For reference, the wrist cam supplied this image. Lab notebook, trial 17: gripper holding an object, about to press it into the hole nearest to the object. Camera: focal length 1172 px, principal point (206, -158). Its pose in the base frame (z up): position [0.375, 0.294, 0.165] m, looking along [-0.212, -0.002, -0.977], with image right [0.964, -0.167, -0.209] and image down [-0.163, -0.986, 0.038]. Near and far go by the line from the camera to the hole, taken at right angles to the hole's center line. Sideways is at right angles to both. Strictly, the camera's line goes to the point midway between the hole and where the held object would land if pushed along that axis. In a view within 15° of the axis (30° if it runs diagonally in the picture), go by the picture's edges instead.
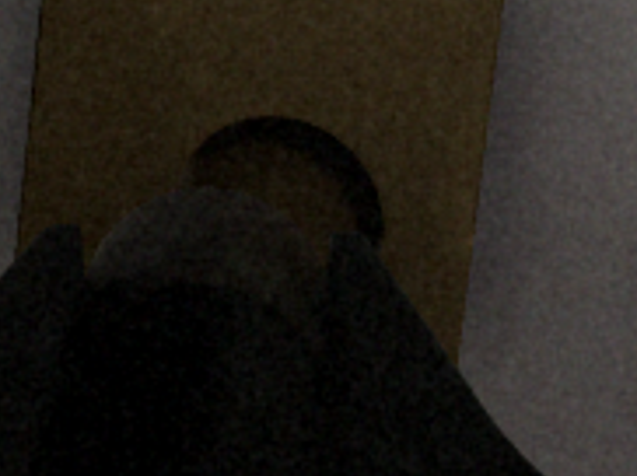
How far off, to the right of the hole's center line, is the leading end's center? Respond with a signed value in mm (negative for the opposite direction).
-3
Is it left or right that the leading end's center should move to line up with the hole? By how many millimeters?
Right, 3 mm
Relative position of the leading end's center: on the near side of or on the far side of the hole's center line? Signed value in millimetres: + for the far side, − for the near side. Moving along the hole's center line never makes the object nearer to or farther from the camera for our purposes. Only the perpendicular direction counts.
-2
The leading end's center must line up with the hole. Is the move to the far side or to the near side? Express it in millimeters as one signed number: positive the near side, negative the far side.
-2
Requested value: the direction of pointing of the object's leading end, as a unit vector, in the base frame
[-0.17, 0.01, -0.99]
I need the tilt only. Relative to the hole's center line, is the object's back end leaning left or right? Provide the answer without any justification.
Right
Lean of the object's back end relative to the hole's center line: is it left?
No
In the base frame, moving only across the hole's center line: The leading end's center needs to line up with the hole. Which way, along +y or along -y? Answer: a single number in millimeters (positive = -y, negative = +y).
3
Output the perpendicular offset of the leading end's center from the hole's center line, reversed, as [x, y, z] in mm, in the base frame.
[1.2, -3.2, 0.0]
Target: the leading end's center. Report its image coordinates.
(207, 309)
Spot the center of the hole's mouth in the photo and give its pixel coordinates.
(276, 221)
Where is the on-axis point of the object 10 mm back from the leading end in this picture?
(202, 357)
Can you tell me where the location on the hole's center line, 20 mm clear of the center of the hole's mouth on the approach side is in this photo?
(247, 288)
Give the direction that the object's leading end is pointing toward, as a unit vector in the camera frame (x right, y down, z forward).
[0.04, -0.02, 1.00]
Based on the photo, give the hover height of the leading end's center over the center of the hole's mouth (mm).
32 mm
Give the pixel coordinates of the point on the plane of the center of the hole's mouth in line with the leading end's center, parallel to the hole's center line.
(261, 197)
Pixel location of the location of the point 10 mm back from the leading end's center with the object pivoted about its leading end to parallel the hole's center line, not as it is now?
(183, 358)
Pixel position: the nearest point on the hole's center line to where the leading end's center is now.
(225, 341)
